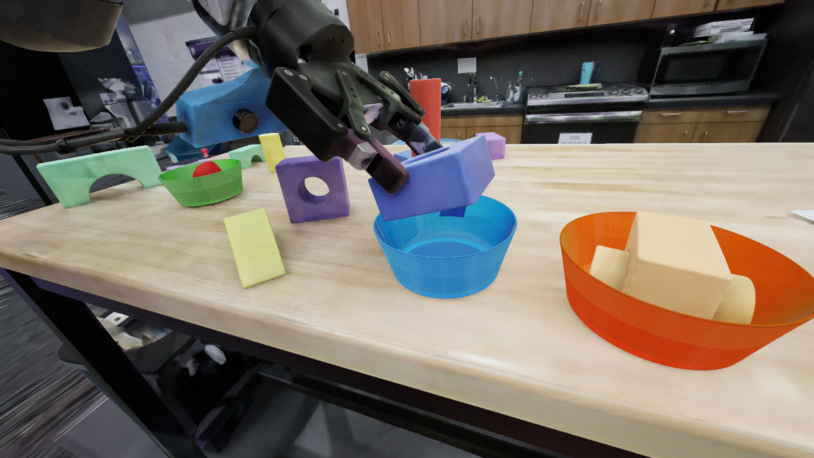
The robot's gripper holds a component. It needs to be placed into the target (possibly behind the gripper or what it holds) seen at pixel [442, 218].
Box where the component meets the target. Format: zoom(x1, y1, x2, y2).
zoom(330, 80, 600, 350)
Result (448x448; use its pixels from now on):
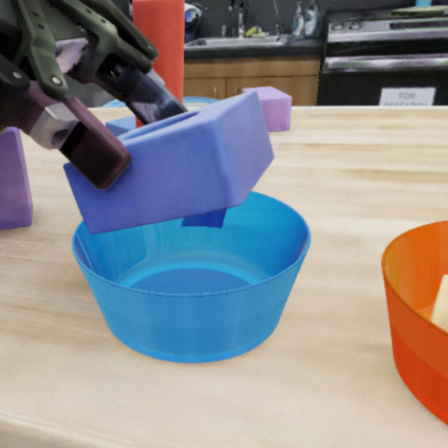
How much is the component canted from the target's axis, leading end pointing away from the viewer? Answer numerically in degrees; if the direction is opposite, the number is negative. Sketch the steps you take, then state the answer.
If it were straight, the component would be seen about 68° from end-on
It's seen about 77° from end-on
Its rear end leans 77 - 68 = 9° away from the viewer, so its leading end points toward the viewer
So: -9
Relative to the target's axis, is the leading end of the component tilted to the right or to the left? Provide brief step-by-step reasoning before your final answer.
Leading end at (186, 196)
30 mm back along its center line: (167, 139)
If it were straight, that would be at (185, 138)
The difference has a component of 17.3 px to the left
At about 2.08 px/mm, that's 17.3 / 2.08 = 8.3 mm
Its rear end leans asin(8.3 / 30) = 16° that way, so its leading end points to the right
So: right
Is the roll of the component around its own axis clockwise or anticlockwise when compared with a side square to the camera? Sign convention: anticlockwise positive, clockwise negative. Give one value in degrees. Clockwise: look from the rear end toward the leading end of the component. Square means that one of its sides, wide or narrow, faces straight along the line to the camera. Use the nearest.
-24
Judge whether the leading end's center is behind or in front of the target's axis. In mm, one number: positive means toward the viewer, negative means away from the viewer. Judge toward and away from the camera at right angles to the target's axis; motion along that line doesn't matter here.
-5.5
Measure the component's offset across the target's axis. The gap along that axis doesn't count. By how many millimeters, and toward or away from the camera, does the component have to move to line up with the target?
5.5 mm toward the camera.
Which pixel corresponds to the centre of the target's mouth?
(187, 230)
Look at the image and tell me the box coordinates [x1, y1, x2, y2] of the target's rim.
[74, 188, 307, 293]
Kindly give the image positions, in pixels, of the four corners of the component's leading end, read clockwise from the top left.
(88, 239), (150, 188), (276, 157), (241, 208)
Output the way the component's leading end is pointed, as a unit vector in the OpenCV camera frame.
[0.34, 0.90, 0.28]
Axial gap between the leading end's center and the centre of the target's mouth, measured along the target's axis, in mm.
16.3 mm
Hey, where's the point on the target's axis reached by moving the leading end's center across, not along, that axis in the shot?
(186, 200)
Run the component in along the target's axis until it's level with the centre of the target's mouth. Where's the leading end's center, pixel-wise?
(187, 225)
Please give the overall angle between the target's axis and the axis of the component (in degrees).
18°
